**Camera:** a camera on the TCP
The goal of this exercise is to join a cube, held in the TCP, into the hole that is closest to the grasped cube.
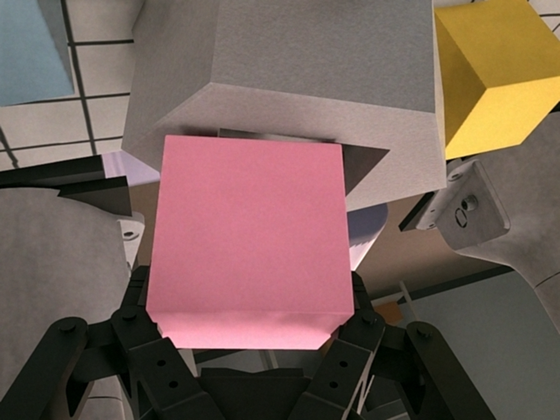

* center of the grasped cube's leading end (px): (250, 181)
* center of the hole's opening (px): (290, 170)
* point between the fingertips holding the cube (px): (248, 274)
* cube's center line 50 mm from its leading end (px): (248, 286)
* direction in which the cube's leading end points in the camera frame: [-0.01, -0.90, 0.43]
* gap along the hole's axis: 10.1 mm
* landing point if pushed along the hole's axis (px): (252, 161)
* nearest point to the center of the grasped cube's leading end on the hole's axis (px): (289, 189)
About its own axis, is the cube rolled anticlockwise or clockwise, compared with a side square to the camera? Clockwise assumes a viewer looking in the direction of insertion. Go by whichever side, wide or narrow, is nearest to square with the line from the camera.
clockwise
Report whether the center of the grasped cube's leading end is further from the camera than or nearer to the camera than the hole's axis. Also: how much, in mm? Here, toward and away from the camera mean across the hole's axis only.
nearer, 7.4 mm
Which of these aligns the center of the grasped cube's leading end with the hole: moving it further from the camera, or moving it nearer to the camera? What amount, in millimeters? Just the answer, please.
further, 7.4 mm
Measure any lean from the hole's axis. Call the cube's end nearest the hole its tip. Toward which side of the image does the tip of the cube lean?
Left
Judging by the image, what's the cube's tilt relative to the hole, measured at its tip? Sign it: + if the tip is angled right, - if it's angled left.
-3.8°
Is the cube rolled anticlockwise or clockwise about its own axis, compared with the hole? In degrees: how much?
anticlockwise, 3.0 degrees
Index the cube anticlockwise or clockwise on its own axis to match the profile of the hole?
clockwise
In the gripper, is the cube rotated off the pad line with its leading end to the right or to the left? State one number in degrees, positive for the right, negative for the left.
0.1
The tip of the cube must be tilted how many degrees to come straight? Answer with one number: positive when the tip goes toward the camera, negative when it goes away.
+9.3°
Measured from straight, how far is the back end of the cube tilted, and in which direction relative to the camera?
9.3°, toward the camera
